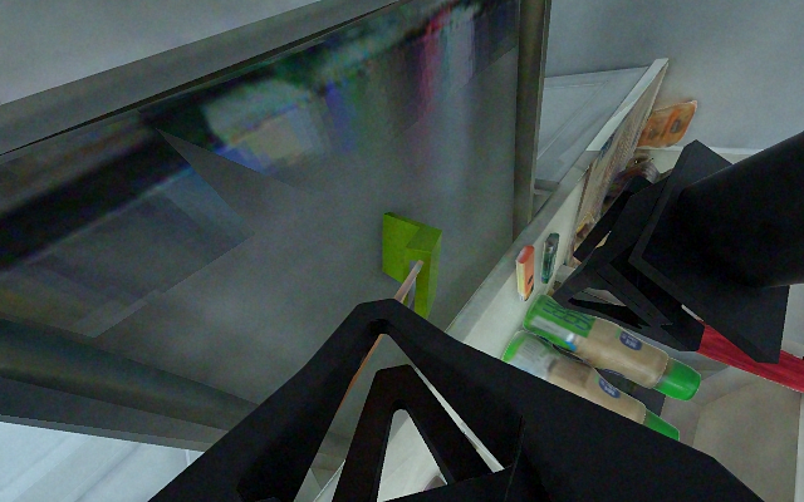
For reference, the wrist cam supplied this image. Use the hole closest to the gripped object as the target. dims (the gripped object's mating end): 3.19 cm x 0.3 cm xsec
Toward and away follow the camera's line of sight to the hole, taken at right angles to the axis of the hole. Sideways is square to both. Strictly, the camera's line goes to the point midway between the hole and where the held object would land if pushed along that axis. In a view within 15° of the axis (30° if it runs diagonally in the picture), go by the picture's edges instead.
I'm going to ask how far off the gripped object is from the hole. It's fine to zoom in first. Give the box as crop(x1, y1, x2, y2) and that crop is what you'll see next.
crop(310, 240, 490, 420)
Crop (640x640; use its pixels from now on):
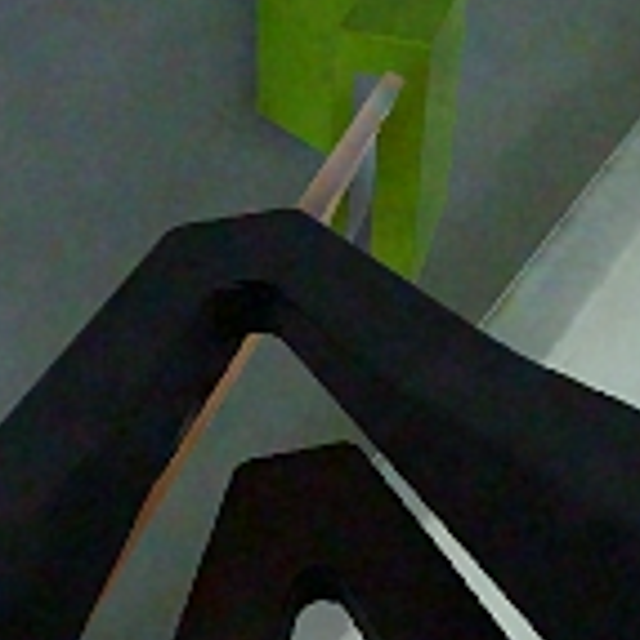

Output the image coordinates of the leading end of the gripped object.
(354, 153)

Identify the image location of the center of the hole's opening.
(361, 175)

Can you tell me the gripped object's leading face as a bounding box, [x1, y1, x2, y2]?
[309, 69, 405, 228]

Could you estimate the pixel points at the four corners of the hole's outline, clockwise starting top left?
(354, 82), (378, 86), (368, 259), (346, 253)

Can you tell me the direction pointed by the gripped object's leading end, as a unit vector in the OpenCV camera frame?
[0.34, -0.39, 0.85]

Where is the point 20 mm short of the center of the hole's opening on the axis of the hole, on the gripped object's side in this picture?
(321, 254)

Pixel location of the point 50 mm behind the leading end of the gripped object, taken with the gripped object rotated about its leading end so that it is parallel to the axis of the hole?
(215, 407)

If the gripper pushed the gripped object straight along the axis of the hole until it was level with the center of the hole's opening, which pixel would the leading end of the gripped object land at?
(358, 146)

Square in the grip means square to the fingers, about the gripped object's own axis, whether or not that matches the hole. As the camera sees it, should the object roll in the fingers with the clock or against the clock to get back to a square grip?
against the clock

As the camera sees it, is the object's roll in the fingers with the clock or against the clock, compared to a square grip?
with the clock

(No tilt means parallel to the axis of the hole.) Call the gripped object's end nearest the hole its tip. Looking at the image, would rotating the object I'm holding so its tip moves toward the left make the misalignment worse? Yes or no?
No

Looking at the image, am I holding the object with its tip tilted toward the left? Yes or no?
No

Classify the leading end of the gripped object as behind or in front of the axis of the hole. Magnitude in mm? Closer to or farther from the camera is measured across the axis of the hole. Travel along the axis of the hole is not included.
in front, 4.5 mm

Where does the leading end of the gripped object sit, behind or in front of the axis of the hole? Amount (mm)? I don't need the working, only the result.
in front, 4.5 mm

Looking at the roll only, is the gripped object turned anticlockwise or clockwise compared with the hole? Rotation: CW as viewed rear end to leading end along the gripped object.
clockwise

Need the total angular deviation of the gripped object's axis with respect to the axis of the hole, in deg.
2 deg
